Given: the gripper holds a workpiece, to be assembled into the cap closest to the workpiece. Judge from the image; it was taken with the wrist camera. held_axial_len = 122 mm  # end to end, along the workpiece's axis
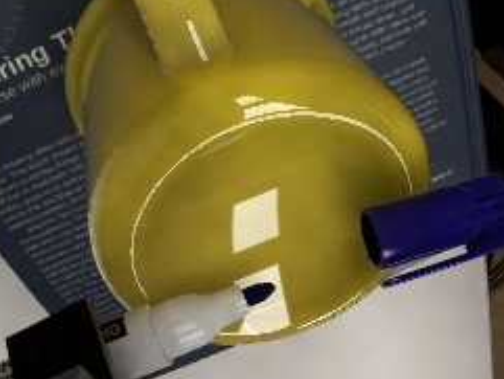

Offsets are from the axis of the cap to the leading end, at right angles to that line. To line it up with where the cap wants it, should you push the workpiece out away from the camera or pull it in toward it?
Push out

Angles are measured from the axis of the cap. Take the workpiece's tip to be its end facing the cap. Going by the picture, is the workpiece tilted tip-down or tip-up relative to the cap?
tip-up

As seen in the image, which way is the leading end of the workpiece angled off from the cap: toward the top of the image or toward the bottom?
top

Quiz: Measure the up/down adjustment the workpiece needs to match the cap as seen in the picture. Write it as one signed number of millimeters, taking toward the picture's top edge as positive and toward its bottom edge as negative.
+4.7 mm
